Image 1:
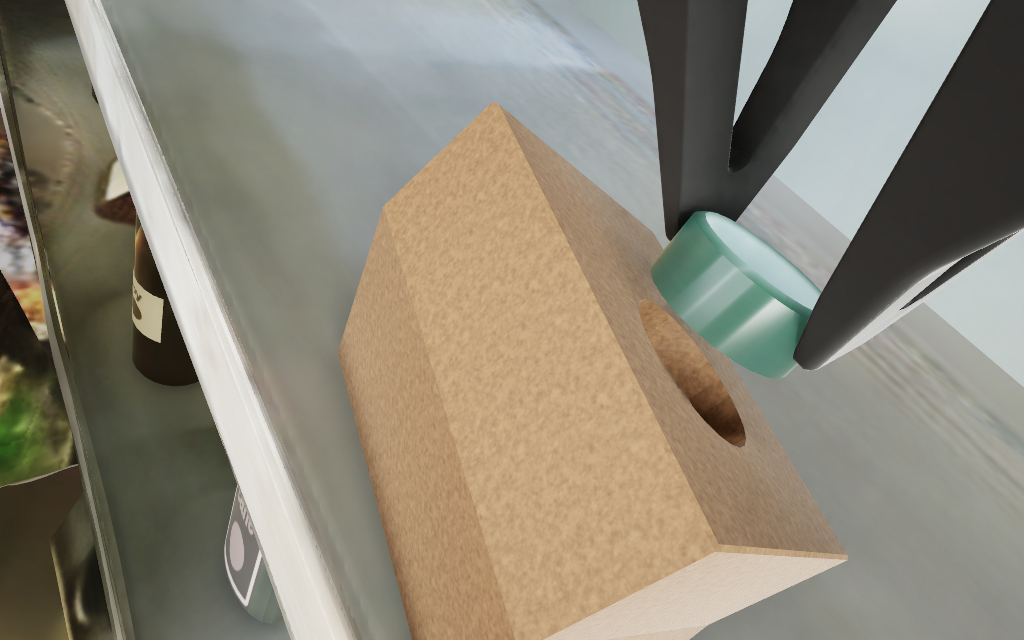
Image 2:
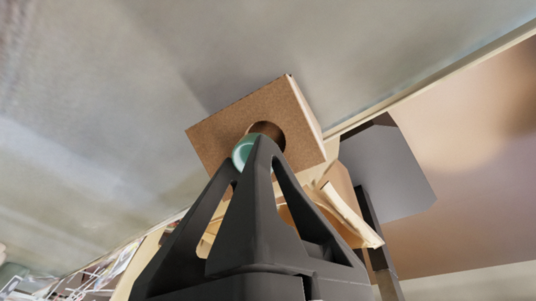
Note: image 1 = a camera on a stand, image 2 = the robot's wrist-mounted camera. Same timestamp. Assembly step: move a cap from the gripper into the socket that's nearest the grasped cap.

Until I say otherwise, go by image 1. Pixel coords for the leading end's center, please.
[718, 316]

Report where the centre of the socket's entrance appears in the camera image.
[692, 369]

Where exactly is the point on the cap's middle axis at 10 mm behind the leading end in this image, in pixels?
[760, 271]

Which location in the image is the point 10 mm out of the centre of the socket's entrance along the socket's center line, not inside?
[743, 337]

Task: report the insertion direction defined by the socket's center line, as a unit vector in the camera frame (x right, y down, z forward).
[-0.73, 0.56, 0.39]

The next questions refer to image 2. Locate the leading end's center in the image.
[257, 151]

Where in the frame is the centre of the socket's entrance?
[264, 142]

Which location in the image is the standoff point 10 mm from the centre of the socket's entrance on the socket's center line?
[260, 145]

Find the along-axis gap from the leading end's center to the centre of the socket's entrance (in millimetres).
8.9 mm

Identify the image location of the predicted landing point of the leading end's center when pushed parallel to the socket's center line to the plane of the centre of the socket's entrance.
[261, 148]

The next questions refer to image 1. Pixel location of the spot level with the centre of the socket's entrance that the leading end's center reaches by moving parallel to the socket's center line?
[674, 346]

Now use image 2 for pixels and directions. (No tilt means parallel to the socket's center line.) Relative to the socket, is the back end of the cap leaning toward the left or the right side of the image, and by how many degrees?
Toward the left side, 2 degrees

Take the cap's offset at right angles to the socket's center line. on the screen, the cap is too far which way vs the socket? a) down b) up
a

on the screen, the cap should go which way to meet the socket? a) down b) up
b

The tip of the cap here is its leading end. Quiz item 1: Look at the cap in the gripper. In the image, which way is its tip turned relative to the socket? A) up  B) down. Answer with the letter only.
A

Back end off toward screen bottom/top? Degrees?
Toward screen bottom, 15°

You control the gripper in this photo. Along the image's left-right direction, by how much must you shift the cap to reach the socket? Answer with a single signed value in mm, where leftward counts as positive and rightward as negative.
-2.1 mm

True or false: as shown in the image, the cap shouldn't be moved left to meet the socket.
True

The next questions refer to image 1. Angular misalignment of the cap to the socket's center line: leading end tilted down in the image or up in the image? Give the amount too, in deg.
down, 13°

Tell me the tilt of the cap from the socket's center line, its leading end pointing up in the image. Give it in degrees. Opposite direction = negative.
-13

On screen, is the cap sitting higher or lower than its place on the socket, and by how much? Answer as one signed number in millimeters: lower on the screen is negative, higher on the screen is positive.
+5.0 mm

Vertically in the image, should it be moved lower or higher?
Lower
